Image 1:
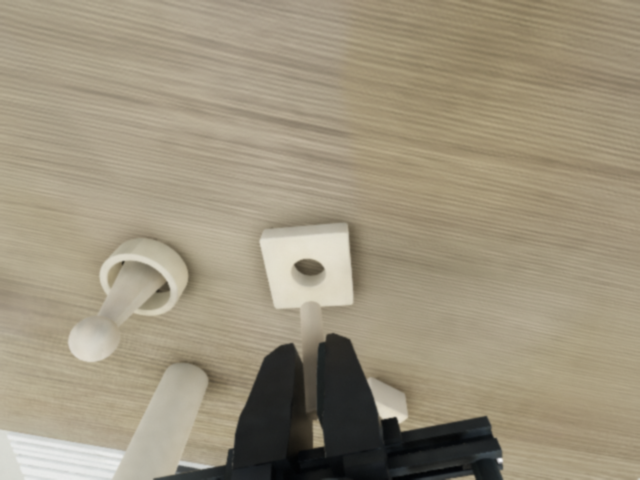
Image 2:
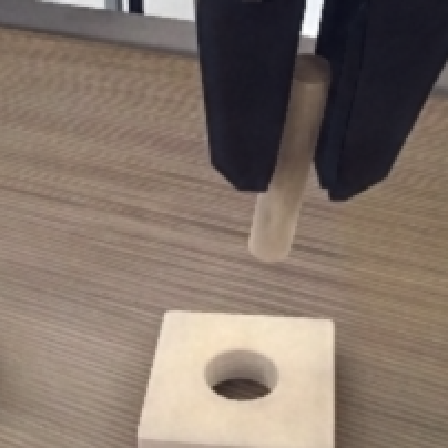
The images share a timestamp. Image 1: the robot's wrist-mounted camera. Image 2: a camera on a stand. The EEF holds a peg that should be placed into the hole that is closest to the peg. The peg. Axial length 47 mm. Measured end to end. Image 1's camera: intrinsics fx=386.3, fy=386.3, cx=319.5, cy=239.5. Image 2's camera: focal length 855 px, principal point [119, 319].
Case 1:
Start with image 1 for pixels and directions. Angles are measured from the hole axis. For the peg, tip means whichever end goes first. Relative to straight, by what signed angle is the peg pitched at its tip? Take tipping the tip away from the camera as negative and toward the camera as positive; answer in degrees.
+9°

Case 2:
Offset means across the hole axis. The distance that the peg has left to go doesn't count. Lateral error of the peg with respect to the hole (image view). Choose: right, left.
Right

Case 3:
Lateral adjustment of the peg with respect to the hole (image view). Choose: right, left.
Left

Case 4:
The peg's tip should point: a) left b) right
b

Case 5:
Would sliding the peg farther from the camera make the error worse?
No

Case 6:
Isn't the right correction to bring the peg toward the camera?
No
